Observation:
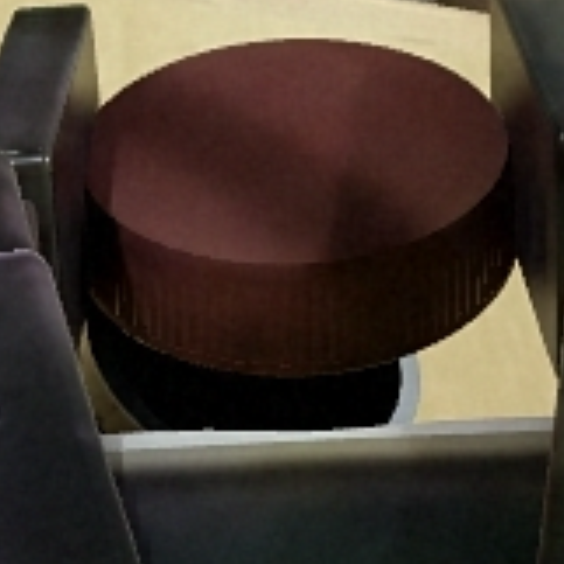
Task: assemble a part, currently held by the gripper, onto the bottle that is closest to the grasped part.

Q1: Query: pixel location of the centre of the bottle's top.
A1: [256, 335]

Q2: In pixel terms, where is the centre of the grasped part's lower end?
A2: [296, 234]

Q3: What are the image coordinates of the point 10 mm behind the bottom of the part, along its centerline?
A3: [292, 143]

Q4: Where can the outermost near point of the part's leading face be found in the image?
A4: [229, 373]

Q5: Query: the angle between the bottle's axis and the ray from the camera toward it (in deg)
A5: 45

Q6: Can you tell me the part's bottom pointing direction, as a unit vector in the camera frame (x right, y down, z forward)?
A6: [0.05, 0.93, 0.37]

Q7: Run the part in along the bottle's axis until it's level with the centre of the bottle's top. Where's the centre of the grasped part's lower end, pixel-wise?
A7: [253, 335]

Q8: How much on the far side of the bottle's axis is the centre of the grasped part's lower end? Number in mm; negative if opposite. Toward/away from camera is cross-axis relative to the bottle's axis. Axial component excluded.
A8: 0

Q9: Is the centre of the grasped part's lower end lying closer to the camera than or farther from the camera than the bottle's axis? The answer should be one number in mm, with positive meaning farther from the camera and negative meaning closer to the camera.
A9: 0

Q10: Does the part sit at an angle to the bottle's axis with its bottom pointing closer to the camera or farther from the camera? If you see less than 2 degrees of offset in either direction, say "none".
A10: Closer

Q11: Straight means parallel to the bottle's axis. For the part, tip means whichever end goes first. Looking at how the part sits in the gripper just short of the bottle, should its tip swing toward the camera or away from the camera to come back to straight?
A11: Its tip should swing 4° away from the camera.

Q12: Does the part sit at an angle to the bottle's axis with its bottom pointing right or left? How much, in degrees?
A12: 22 degrees right

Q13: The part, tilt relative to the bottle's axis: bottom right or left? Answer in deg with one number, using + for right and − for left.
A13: 22

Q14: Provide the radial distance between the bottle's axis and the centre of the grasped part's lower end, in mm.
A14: 0
